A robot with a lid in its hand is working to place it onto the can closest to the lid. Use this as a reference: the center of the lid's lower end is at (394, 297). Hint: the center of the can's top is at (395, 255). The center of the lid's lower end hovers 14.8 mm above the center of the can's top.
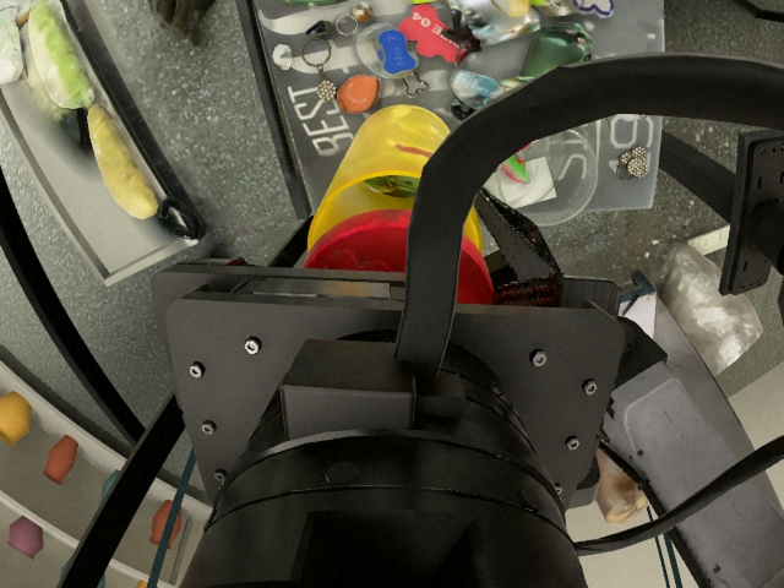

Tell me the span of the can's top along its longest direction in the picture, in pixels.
176
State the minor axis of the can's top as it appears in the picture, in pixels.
151
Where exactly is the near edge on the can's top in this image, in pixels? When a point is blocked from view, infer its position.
(399, 170)
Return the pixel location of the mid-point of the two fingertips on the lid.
(394, 302)
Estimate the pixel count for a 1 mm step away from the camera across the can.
1.8
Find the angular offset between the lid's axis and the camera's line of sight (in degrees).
37.6
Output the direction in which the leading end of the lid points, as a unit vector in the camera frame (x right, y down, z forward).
[0.03, -0.60, 0.80]
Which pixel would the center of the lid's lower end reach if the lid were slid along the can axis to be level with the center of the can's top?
(395, 278)
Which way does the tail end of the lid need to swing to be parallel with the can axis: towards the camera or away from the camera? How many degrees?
0.3° away
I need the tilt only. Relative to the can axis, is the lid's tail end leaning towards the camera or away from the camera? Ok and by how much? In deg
0.3° towards
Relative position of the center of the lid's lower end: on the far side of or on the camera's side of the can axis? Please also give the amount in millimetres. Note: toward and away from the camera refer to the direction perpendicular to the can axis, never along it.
13 mm to the far side
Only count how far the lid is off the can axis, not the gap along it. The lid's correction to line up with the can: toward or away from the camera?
Toward
